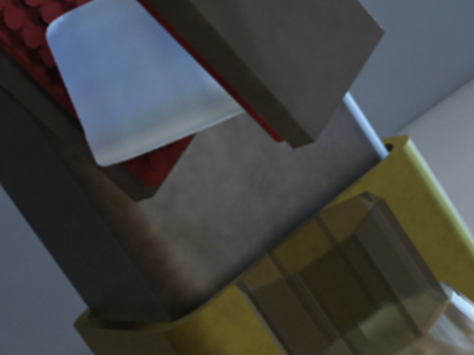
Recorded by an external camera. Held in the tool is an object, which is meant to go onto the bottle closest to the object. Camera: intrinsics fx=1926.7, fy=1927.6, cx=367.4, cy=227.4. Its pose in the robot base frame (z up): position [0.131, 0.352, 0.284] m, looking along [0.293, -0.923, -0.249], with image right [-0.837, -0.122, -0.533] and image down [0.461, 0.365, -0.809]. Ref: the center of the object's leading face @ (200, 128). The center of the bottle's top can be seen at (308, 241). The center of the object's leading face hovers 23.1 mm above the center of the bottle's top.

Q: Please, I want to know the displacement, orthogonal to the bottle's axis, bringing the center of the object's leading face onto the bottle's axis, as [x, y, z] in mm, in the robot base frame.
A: [-4.2, 0.2, 0.0]
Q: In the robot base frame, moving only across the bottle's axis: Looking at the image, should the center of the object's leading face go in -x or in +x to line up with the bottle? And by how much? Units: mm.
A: -x, 4.2 mm
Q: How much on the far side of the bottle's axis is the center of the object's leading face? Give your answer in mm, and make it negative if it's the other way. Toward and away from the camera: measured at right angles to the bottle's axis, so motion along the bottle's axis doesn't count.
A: 1.6
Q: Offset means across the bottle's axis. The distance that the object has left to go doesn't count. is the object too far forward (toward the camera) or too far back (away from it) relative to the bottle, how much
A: too far back, 1.6 mm
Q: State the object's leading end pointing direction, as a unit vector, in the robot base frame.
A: [0.13, 0.19, -0.97]
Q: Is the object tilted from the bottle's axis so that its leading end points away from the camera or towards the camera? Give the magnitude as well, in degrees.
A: Towards, 8°
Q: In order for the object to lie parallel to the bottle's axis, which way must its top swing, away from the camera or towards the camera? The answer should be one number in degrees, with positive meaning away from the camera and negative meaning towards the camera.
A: -8
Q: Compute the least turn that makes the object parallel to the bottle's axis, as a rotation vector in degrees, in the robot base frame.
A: [-11, 8, 0]
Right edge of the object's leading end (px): (299, 86)
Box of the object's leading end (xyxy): [99, 86, 299, 170]
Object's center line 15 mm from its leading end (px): (159, 33)
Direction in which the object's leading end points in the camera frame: [0.38, 0.92, 0.11]
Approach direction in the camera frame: [0.53, 0.81, 0.25]
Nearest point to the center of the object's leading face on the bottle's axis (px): (223, 114)
